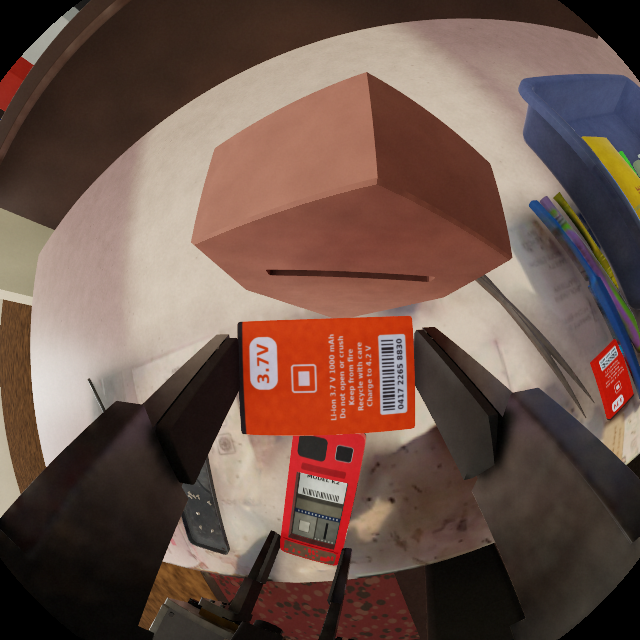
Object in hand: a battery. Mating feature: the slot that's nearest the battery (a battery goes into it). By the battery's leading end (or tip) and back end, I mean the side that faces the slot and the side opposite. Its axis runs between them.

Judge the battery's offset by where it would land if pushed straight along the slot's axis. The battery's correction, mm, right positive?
7.8 mm
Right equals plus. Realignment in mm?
7.8 mm
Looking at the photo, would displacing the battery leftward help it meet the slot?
No
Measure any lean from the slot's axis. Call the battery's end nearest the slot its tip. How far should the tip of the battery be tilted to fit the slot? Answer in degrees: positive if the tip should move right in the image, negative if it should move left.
+4°
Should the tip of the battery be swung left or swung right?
It should be swung right.
